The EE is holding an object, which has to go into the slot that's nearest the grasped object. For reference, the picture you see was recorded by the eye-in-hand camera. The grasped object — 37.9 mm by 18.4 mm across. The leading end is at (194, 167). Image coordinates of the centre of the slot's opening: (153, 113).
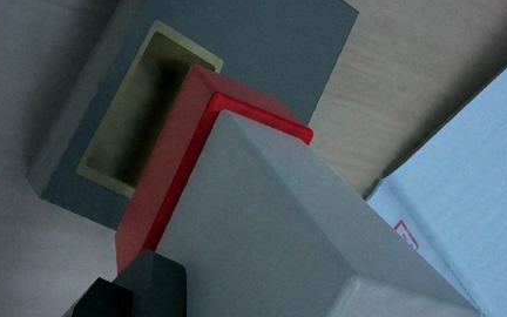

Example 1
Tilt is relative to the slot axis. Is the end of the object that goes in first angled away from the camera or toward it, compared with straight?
away
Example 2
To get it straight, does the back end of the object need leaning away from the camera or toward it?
Away from the camera
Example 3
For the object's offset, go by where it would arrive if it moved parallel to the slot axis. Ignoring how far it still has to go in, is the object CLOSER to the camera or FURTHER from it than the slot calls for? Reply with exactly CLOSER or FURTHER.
CLOSER
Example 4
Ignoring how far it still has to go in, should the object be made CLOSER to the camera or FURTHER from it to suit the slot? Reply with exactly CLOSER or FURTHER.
FURTHER
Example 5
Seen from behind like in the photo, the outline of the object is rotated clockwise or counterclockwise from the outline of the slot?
counterclockwise
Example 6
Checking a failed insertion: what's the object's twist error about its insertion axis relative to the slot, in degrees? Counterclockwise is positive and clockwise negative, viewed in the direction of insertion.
8°
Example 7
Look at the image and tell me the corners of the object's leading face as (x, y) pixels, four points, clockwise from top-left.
(191, 61), (276, 97), (197, 260), (112, 237)
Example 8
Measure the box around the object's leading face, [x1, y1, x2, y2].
[112, 61, 276, 260]
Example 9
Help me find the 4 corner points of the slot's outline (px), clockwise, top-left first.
(155, 29), (216, 67), (152, 196), (84, 164)
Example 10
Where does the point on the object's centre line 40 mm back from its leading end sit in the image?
(248, 287)
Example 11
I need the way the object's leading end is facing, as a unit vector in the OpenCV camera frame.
[-0.26, -0.32, 0.91]
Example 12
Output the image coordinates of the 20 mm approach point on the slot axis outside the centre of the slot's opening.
(178, 114)
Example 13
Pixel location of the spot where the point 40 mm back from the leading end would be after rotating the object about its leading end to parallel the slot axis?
(301, 196)
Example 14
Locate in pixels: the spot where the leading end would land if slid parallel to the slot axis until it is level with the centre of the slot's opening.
(143, 153)
